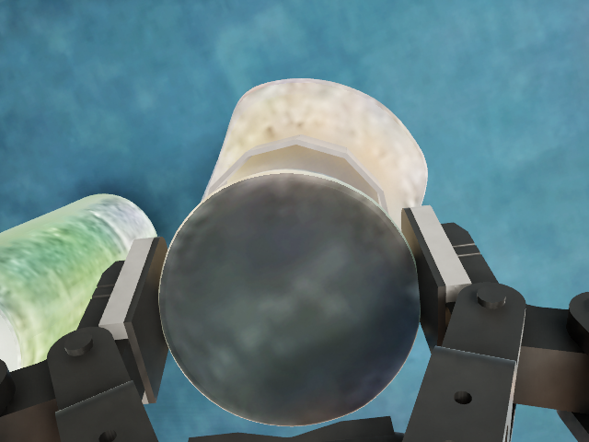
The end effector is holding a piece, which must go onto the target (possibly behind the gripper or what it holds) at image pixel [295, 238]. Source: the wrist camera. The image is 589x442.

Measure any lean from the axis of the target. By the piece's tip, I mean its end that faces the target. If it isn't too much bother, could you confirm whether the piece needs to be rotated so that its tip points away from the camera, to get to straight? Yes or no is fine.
No
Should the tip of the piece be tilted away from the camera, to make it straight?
No
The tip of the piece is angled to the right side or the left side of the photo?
It is angled to the left side.
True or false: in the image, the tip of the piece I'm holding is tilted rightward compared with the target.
False
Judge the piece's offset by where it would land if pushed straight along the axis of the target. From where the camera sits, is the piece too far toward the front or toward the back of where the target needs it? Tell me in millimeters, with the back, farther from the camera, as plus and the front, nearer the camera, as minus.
+9.9 mm
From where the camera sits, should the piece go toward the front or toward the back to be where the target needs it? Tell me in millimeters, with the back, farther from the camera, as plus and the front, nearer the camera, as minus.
-9.9 mm
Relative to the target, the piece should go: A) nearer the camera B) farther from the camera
A
